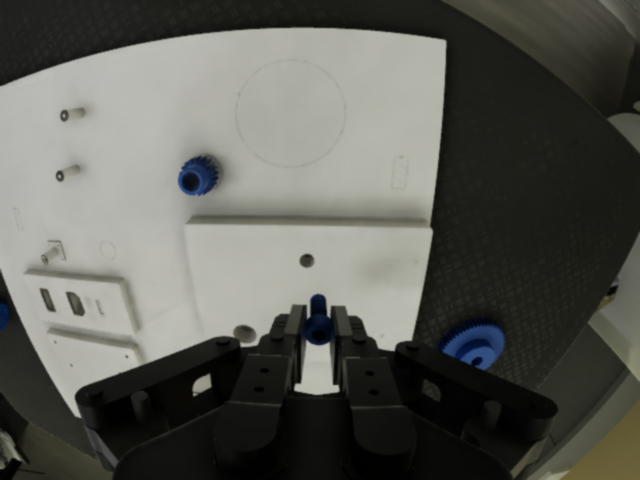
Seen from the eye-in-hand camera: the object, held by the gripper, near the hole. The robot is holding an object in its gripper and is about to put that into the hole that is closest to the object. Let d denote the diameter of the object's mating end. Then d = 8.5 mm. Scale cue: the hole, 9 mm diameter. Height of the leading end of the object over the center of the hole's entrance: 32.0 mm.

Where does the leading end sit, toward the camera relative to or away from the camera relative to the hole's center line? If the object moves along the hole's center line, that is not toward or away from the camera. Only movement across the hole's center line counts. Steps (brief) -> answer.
Leading end at (318, 299), hole at (307, 261)
Gap along the axis ≈ 32.0 mm
Pushed straight in, it lands at (318, 270)
Its miss has a component of 8.9 px away from the camera
Scale that way ≈ 1.46 px/mm
Offset = 8.9 / 1.46 = 6.1 mm
Final answer: Away
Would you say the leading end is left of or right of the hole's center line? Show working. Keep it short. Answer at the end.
Leading end at (318, 299), hole at (307, 261)
Gap along the axis ≈ 32.0 mm
Pushed straight in, it lands at (318, 270)
Its miss has a component of 11.3 px right
Scale that way ≈ 1.66 px/mm
Offset = 11.3 / 1.66 = 6.8 mm
Final answer: Right
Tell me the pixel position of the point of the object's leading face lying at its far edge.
(317, 306)
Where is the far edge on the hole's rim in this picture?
(306, 267)
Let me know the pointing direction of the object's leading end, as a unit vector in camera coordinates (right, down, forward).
[-0.02, -0.40, 0.91]
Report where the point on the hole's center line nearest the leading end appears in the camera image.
(305, 289)
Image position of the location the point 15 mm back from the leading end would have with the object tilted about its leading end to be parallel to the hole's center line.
(318, 317)
